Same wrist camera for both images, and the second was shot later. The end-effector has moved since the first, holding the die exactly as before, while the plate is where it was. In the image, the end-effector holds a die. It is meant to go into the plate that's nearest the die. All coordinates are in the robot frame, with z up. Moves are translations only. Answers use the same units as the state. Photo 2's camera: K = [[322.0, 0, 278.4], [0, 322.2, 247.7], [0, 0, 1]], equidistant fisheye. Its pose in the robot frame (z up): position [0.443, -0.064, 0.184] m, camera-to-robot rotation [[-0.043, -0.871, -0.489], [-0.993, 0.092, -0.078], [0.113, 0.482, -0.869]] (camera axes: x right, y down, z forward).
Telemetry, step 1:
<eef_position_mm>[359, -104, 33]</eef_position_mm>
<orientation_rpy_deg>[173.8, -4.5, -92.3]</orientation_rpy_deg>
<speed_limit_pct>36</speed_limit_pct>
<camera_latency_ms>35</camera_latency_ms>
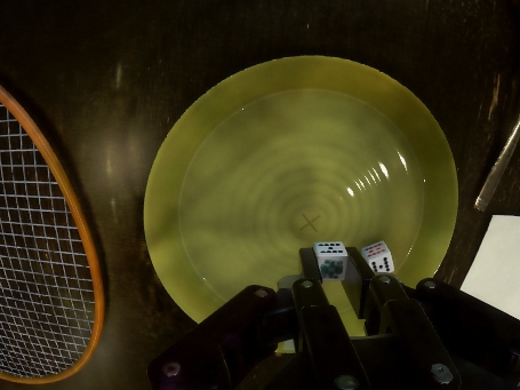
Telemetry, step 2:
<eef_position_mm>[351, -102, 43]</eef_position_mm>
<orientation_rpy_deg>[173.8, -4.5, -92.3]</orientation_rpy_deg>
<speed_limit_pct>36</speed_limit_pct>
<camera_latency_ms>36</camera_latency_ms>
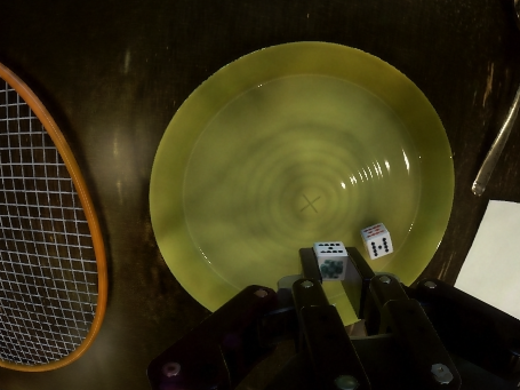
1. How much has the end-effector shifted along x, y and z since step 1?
[-8, 2, 10]
